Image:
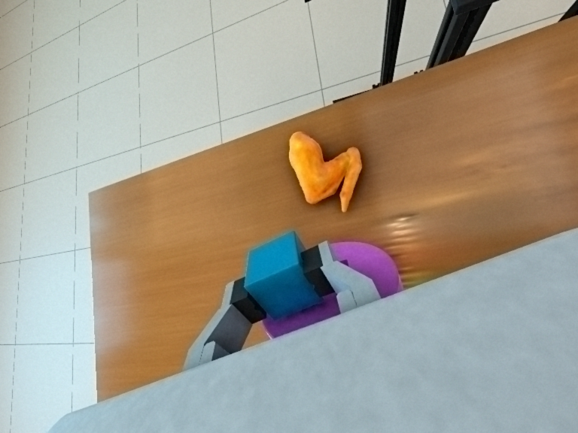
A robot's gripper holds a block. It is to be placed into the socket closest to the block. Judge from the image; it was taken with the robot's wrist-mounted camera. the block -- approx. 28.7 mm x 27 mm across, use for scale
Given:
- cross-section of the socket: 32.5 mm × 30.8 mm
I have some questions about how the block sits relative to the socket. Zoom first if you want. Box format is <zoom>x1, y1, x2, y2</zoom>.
<zoom>200, 190, 370, 360</zoom>
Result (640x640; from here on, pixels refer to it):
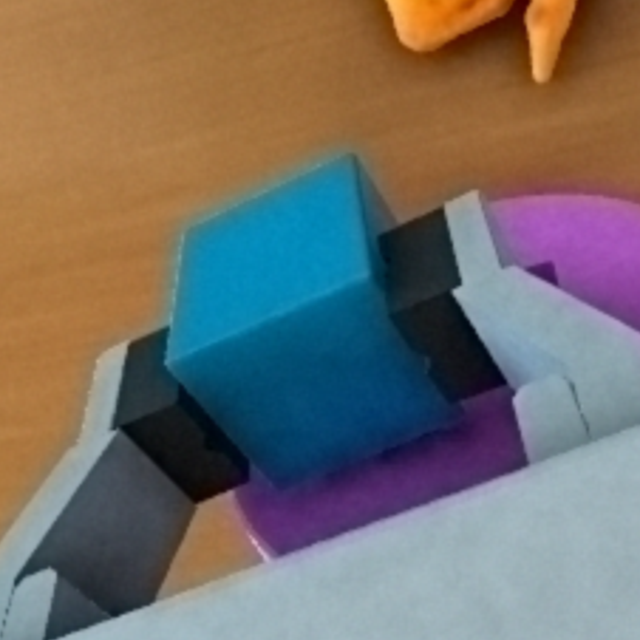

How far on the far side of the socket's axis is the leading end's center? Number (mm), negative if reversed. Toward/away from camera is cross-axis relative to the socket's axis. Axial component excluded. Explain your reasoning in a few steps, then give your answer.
Leading end at [362, 381], socket at [462, 349]
Gap along the axis ≈ 5.0 mm
Pushed straight in, it lands at [375, 406]
Its miss has a component of 9.9 px toward the camera
Scale that way ≈ 4.31 px/mm
Offset = 9.9 / 4.31 = 2.3 mm
Answer: -2.3

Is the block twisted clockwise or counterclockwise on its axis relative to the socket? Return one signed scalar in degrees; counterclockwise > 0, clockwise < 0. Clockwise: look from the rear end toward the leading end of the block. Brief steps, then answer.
Across its leading end, its midline runs from [276, 417] to [451, 344]
Matched to the socket, that would run from [277, 409] to [452, 351]
So it's rolled about 6° counterclockwise
Answer: 6

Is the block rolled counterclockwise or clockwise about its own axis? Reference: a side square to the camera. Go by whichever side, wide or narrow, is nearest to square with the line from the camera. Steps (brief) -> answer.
Across its leading end, its midline runs from [276, 417] to [451, 344]
Square to the camera, that would run from [283, 444] to [438, 320]
So it's rolled about 22° clockwise
Answer: Clockwise

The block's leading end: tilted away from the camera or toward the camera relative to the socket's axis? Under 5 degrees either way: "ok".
Away

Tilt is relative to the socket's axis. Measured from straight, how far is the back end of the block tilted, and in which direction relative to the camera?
7°, toward the camera

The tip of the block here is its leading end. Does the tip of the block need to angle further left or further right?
Further left

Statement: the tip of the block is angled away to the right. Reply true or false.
true
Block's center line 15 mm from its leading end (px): [314, 315]
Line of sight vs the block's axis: 47 degrees
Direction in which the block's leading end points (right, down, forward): [0.46, 0.76, 0.46]
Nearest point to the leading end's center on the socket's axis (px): [450, 324]
